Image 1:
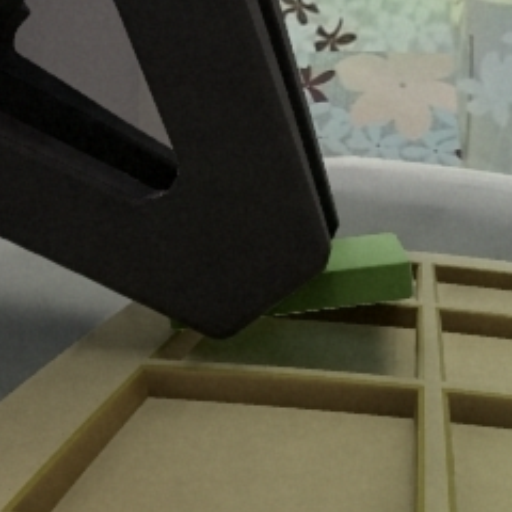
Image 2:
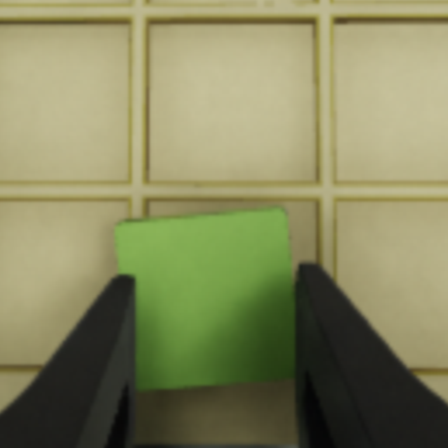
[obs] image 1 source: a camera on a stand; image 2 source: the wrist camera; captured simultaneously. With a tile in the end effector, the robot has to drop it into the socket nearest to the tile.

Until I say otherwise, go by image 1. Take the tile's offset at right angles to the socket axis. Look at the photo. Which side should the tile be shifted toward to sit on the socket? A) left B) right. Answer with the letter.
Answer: B

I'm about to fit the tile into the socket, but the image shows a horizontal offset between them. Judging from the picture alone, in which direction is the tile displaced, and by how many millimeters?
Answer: Left, 0.8 mm.

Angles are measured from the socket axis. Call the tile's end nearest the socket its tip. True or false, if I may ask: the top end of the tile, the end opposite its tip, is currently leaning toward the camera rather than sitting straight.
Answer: False

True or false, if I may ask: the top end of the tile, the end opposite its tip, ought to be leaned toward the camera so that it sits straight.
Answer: True

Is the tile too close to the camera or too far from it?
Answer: Too far

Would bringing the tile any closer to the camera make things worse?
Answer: No

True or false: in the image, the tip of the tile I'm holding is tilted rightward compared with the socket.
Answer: True

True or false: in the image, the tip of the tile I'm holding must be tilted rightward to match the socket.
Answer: False
